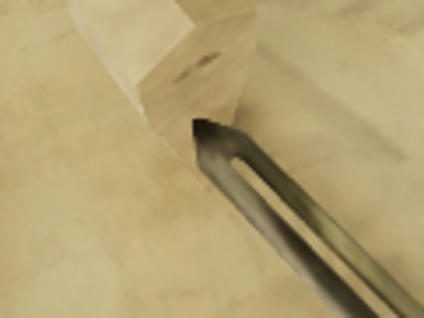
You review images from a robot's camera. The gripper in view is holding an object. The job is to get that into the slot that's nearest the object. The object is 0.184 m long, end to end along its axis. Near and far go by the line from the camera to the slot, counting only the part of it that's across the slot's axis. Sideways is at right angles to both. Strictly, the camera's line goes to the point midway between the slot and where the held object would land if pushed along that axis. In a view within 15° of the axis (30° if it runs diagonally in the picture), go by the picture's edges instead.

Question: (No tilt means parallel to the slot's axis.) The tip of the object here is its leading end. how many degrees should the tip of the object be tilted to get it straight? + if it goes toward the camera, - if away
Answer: -5°
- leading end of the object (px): (193, 119)
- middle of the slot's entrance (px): (198, 65)
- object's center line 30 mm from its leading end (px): (326, 261)
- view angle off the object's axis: 74°
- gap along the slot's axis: 6.9 mm
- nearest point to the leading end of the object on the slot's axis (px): (223, 94)
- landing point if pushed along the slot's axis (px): (169, 89)
